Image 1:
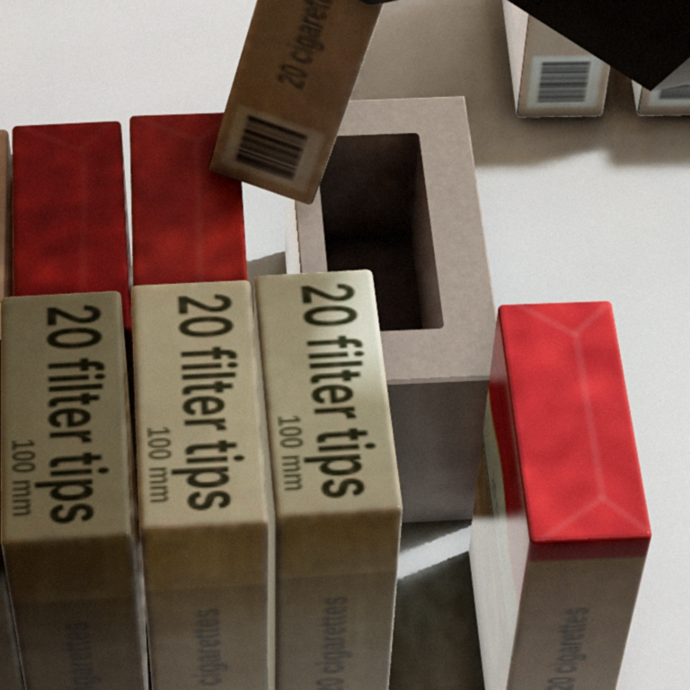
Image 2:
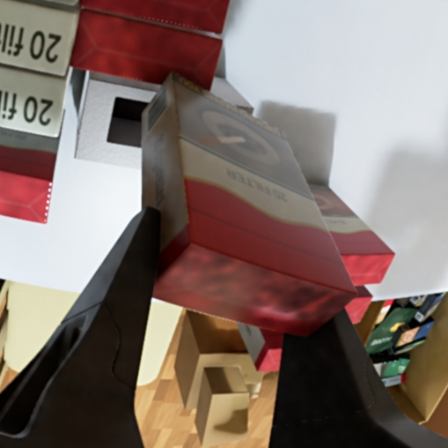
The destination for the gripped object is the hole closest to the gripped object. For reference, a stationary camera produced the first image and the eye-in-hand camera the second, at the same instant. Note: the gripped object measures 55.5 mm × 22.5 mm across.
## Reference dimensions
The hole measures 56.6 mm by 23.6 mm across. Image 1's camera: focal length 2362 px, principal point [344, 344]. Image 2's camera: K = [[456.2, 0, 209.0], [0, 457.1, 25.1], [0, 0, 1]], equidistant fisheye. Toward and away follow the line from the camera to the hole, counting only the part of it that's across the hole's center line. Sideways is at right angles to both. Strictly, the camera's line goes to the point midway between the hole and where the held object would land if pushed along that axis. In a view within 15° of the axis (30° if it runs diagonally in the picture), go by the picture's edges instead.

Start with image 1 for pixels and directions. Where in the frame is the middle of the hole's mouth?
[377, 229]

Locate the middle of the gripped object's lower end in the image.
[293, 94]

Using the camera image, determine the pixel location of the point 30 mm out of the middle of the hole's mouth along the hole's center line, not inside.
[382, 135]

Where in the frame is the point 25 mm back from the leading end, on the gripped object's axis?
[319, 14]

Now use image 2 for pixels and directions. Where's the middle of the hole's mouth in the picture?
[168, 129]

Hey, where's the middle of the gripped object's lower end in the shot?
[214, 123]

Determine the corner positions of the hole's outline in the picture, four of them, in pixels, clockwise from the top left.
[115, 96], [230, 116], [218, 159], [105, 142]

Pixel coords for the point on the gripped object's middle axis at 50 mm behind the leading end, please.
[235, 206]

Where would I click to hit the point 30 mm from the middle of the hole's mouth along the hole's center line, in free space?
[179, 156]

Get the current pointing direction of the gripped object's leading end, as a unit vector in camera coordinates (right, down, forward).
[-0.12, -0.34, 0.93]

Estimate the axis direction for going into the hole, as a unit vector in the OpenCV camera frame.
[-0.23, -0.16, 0.96]

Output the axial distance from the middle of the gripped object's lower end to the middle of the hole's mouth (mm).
33.1 mm

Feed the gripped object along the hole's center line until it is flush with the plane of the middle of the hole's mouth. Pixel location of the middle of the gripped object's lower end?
[197, 98]

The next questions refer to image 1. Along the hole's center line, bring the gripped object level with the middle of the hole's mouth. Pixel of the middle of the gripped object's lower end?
[292, 199]

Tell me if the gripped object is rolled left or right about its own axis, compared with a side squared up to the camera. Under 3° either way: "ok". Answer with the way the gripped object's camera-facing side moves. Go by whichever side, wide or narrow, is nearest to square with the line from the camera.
ok

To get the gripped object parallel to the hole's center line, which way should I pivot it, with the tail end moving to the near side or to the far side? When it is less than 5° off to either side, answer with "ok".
ok

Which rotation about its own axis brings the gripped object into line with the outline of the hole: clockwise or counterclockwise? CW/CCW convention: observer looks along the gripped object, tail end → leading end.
Counterclockwise

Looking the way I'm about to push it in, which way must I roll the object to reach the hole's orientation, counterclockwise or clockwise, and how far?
Counterclockwise, 18.3°.

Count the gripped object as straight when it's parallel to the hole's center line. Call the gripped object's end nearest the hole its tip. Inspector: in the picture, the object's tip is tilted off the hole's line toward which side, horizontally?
Left

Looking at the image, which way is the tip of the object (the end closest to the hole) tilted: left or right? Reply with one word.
left

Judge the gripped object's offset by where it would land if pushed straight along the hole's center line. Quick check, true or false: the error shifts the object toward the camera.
False

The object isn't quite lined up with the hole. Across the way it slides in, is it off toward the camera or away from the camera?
away

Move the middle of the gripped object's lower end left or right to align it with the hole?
Right

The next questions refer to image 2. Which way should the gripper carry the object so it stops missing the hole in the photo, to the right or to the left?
It should carry it to the left.
